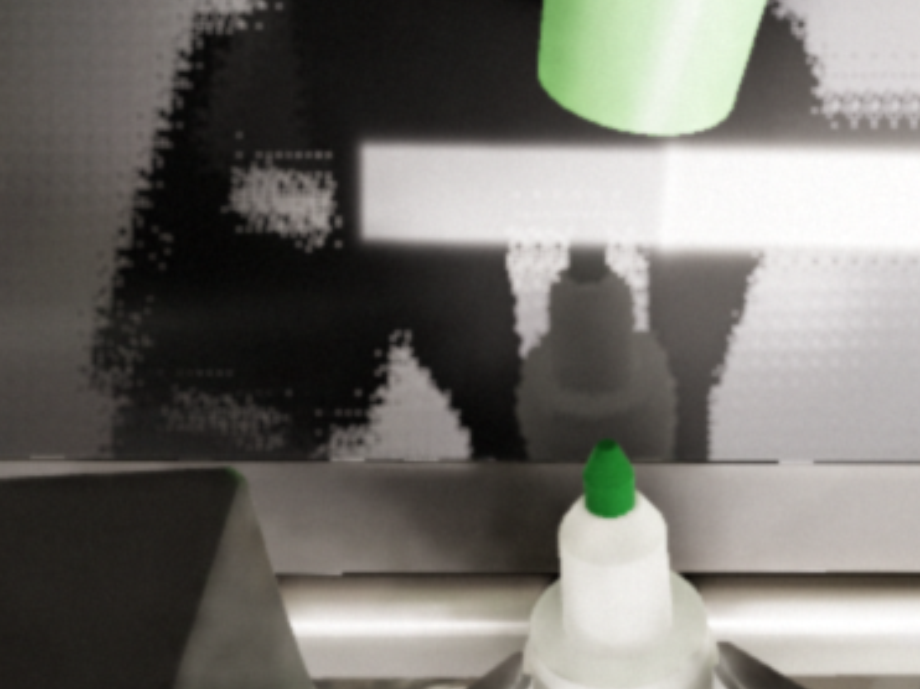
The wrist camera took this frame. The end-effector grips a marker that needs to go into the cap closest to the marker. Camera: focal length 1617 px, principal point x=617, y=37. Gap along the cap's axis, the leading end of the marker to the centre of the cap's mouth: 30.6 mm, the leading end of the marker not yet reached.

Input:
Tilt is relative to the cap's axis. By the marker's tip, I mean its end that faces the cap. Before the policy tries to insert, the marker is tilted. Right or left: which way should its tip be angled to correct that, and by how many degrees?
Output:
Right, 12.8 degrees

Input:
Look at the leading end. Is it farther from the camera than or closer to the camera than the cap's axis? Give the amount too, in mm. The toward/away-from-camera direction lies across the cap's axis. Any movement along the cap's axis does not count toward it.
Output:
Closer, 6.4 mm

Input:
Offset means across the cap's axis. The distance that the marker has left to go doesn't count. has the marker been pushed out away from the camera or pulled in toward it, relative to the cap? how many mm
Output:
pulled in toward the camera, 6.4 mm

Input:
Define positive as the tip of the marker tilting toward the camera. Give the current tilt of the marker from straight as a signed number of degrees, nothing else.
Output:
-2.2

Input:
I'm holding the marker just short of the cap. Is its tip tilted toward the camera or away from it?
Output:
Away from the camera.
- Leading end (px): x=606, y=443
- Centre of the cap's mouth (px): x=635, y=83
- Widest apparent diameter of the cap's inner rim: 181 px
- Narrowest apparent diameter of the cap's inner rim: 85 px
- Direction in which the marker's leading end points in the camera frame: [-0.05, -0.92, -0.39]
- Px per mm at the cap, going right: 12.7
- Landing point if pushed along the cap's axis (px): x=672, y=131
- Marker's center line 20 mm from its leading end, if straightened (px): x=570, y=615
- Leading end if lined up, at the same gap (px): x=576, y=387
